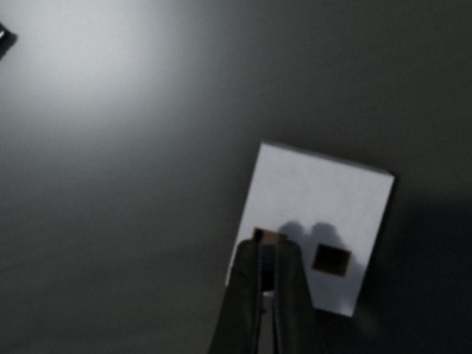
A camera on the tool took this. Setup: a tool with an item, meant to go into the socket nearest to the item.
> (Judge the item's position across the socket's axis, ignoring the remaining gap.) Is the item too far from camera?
No
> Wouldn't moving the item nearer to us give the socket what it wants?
No
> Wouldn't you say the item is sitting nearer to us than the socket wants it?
Yes
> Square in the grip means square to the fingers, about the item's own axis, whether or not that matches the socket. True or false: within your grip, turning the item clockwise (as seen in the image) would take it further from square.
False
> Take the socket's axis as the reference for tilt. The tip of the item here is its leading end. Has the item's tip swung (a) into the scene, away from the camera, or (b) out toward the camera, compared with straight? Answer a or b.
b
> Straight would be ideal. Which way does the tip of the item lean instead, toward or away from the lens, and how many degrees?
Toward the lens, 15°
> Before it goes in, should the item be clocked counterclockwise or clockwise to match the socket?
clockwise
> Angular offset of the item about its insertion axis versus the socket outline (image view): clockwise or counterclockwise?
counterclockwise
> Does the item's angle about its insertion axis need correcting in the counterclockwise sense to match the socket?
No.
